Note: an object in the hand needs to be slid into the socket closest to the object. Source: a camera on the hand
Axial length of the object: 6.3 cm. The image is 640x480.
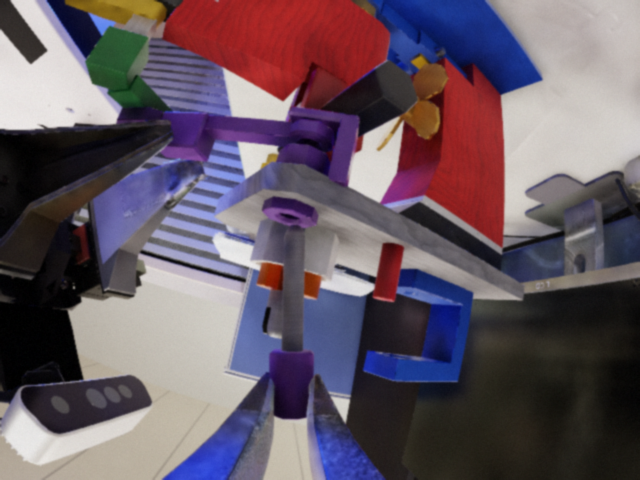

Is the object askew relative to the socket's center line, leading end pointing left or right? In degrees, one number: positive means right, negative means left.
-12
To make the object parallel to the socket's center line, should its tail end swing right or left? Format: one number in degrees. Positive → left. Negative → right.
12
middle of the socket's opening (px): [288, 218]
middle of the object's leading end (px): [295, 225]
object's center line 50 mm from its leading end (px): [291, 376]
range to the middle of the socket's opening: 11.2 cm
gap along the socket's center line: 2.2 mm
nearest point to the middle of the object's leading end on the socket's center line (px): [287, 224]
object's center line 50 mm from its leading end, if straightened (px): [260, 372]
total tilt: 12°
